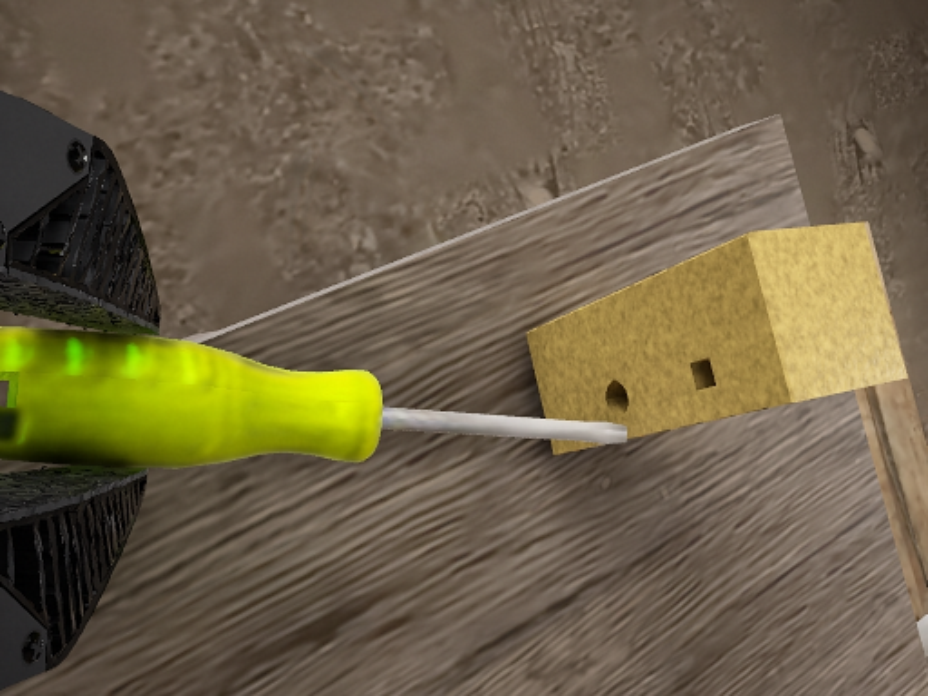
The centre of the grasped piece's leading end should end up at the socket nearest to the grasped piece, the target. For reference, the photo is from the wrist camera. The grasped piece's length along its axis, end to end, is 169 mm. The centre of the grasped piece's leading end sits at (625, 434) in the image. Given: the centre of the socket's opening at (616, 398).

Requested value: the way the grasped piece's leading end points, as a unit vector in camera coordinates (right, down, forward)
[0.87, 0.10, 0.48]
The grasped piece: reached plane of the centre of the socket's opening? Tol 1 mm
yes
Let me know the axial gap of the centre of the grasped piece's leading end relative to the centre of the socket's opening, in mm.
1 mm
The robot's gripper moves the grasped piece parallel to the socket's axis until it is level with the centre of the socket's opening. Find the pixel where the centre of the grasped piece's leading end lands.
(627, 433)
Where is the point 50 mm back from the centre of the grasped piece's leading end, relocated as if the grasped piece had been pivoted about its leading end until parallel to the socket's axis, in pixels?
(464, 468)
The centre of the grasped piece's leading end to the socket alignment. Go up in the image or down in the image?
up
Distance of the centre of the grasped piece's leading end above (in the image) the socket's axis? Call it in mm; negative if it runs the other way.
-10
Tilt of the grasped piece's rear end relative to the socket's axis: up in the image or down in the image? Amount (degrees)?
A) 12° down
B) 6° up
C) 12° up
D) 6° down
C
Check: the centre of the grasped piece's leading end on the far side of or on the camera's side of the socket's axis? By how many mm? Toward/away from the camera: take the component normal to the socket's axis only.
camera's side, 1 mm
